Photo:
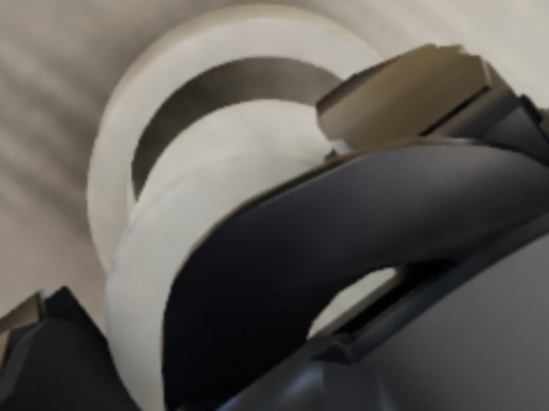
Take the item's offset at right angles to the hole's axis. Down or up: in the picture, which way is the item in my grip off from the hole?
down
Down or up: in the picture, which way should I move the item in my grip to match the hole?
up
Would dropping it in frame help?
No
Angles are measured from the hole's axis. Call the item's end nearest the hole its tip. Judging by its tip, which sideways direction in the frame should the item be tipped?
Left
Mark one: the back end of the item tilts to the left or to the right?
left
